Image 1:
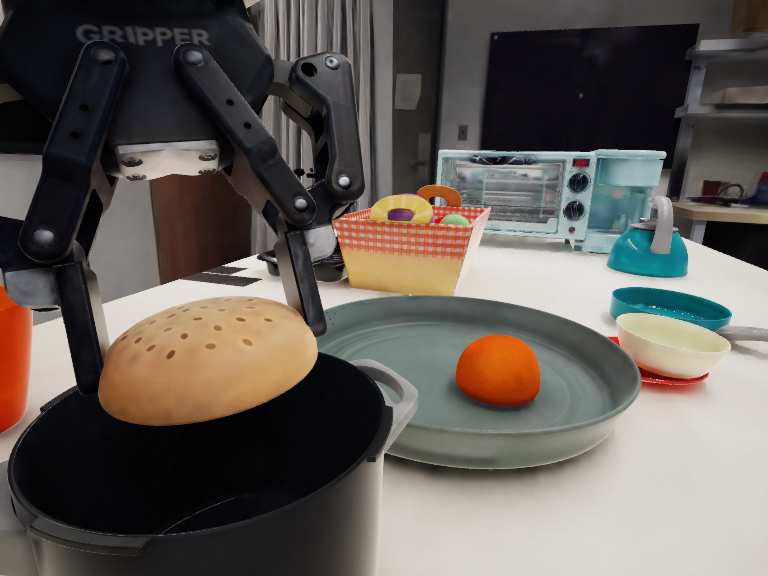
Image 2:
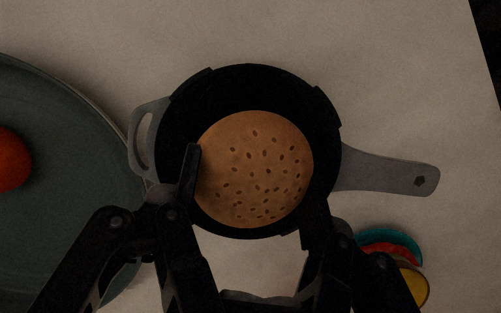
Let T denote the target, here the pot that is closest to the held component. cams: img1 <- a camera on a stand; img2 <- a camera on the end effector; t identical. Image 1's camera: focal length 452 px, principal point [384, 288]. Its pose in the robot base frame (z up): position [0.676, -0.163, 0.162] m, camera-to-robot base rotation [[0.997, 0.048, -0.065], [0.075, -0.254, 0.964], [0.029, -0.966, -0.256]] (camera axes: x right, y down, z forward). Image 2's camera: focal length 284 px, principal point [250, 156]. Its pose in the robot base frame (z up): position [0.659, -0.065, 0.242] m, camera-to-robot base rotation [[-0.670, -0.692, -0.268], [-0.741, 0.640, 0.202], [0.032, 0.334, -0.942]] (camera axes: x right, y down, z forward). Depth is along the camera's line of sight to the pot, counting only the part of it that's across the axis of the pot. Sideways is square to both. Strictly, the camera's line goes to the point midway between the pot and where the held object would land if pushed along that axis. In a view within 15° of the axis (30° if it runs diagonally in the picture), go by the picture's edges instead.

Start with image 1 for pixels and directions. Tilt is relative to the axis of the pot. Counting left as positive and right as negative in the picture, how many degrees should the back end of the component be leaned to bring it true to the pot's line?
-5°
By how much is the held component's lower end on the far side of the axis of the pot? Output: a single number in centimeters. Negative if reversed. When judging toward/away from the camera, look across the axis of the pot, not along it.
-0.11
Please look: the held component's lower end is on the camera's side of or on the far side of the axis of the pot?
camera's side
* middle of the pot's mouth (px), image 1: [220, 408]
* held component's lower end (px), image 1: [217, 369]
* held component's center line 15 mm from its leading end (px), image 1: [209, 326]
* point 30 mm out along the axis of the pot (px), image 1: [215, 325]
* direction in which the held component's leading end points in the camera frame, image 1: [0.06, 0.96, 0.26]
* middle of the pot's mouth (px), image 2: [248, 161]
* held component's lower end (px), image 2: [250, 169]
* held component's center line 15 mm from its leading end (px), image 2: [253, 181]
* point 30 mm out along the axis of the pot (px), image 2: [250, 181]
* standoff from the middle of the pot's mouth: 1.51 cm
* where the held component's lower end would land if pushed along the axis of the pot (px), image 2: [250, 159]
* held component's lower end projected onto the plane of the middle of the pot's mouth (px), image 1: [220, 410]
